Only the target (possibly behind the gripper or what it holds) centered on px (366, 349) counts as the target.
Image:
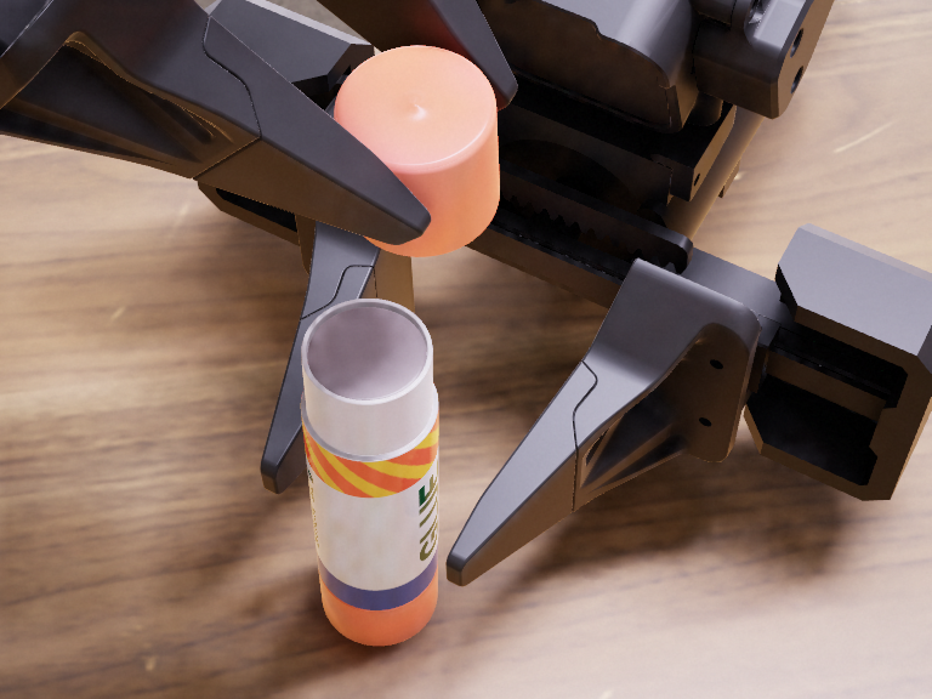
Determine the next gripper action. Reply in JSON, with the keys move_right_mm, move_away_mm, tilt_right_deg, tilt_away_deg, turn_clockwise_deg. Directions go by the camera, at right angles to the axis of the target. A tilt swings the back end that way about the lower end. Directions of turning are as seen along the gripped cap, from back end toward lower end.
{"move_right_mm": -11.0, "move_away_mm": -11.8, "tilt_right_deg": 3, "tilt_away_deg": 6, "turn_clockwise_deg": 0}
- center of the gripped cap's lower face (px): [422, 193]
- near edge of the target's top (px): [367, 404]
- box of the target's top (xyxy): [301, 298, 432, 403]
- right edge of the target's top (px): [433, 347]
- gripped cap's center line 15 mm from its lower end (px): [418, 141]
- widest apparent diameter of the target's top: 132 px
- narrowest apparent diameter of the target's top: 106 px
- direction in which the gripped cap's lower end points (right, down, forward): [0.03, 0.51, 0.86]
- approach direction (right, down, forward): [-0.01, 0.59, 0.81]
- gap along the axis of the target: 30 mm
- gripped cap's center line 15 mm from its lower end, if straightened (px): [422, 134]
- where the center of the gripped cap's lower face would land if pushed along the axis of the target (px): [423, 297]
